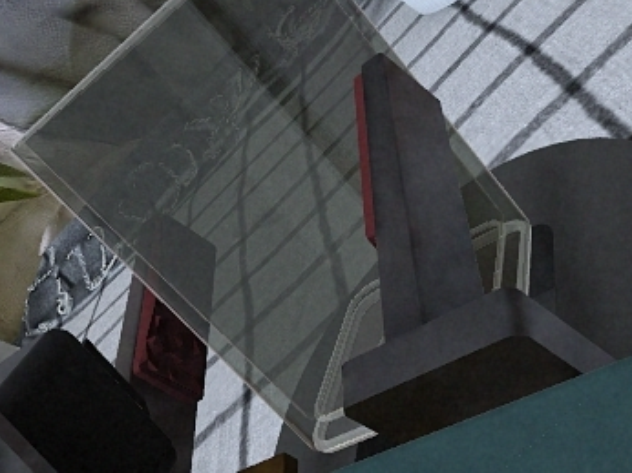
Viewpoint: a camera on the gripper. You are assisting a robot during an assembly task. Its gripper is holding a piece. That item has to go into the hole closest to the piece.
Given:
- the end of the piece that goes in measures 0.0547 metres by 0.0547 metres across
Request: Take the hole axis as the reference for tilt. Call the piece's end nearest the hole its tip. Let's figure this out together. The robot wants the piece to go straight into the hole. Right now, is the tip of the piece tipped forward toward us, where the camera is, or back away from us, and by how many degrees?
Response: Forward toward us, 3 degrees.

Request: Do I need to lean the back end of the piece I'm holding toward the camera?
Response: Yes.

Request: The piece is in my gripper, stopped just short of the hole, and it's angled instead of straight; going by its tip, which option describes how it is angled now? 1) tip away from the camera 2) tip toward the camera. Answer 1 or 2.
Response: 2

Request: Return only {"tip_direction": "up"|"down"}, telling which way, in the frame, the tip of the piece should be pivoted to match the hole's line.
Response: {"tip_direction": "up"}

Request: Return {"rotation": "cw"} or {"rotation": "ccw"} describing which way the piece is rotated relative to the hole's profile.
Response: {"rotation": "ccw"}

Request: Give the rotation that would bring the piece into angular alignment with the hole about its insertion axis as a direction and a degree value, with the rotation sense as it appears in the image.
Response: clockwise 3 deg
